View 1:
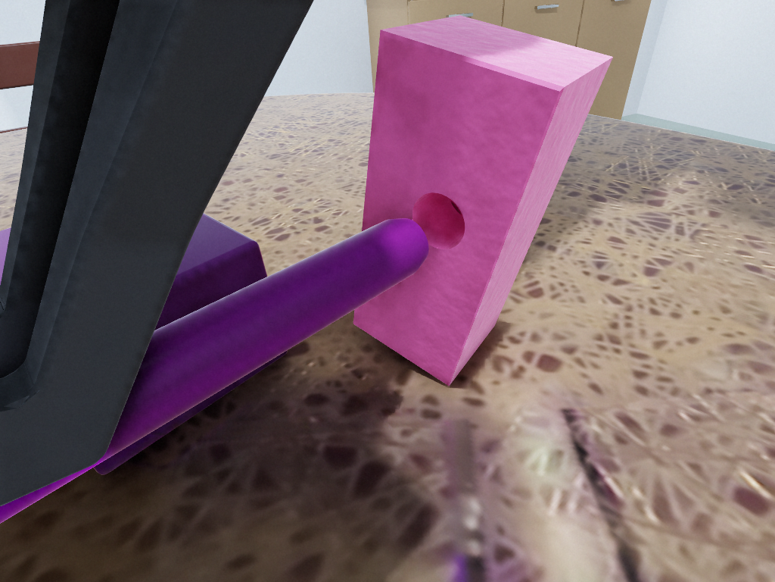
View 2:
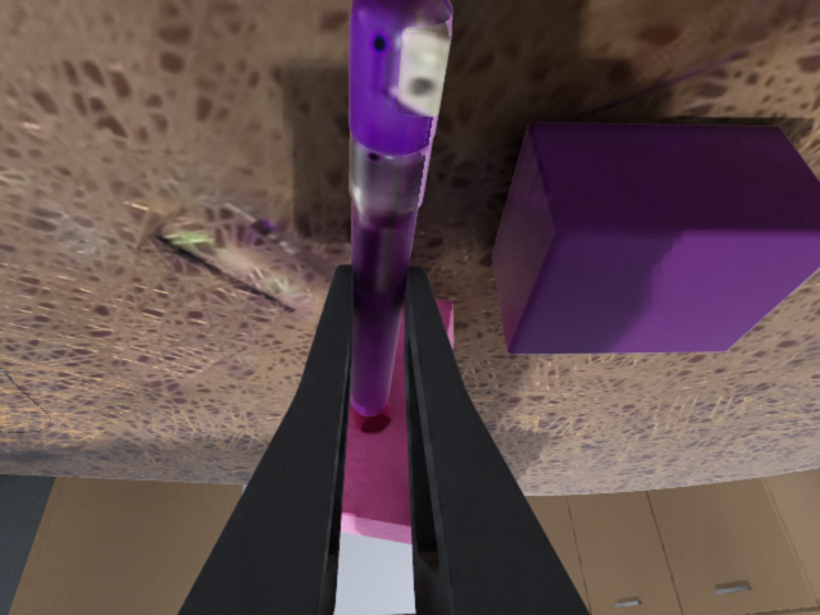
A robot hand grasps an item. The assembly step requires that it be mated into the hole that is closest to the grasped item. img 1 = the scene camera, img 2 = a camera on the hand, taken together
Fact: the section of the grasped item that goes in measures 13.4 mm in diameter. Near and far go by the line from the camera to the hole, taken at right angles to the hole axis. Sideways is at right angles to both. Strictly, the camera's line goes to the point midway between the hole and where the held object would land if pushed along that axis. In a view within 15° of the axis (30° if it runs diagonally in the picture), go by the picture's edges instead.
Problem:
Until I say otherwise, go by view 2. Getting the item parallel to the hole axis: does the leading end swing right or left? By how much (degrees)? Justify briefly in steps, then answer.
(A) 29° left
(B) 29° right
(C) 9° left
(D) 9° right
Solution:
Leading end at (368, 401)
50 mm back along its center line: (375, 326)
If it were straight, that would be at (342, 325)
The difference has a component of 30.6 px right
At about 3.75 px/mm, that's 30.6 / 3.75 = 8.2 mm
Its back end leans asin(8.2 / 50) = 9° that way, so its leading end points left
So: D
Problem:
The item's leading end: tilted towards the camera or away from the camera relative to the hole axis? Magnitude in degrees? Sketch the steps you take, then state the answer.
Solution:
Leading end at (368, 401)
50 mm back along its center line: (375, 326)
If it were straight, that would be at (342, 325)
The difference has a component of 10.2 px towards the camera
At about 3.1 px/mm, that's 10.2 / 3.1 = 3.3 mm
Its back end leans asin(3.3 / 50) = 4° that way, so its leading end points away from the camera
So: away, 4°
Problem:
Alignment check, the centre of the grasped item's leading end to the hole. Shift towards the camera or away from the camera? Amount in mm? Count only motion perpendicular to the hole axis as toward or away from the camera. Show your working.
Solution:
View 2: leading end at (368, 401), hole at (372, 414)
View 1: leading end at (410, 241), hole at (437, 222)
Let g be the gap along the axis, d the offset away from view 2's camera, and s the offset to the right in view 2
s ≈ 0.3 mm
In view 2 it looks 4.5 mm out along the axis: 0.41 g + 0.91 d = 4.5
In view 1 it looks 7.4 mm out along the axis: 0.63 g + 0.36 d + 0.69 s = 7.4
Solving: g = 11.6 mm, d = -0.3 mm
So: away, 0.3 mm
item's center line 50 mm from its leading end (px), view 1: (196, 356)
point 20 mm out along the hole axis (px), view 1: (389, 259)
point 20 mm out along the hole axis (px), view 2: (364, 390)
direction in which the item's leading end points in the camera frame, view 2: [-0.10, 0.56, 0.82]
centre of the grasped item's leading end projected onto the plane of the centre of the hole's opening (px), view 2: (373, 414)
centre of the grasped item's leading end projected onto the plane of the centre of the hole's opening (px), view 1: (436, 221)
